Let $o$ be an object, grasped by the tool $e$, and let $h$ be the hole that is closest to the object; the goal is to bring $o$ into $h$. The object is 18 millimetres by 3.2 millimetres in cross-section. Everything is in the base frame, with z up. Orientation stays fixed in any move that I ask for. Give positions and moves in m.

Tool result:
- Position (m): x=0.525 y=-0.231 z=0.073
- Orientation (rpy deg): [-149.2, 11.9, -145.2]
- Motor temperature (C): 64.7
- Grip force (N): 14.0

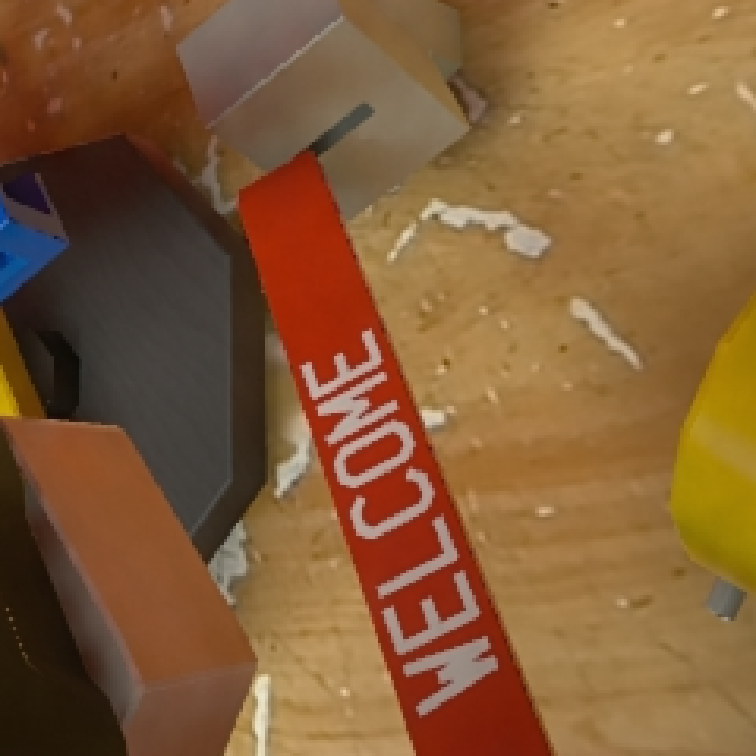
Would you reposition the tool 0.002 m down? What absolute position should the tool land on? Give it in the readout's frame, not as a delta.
x=0.525 y=-0.231 z=0.071
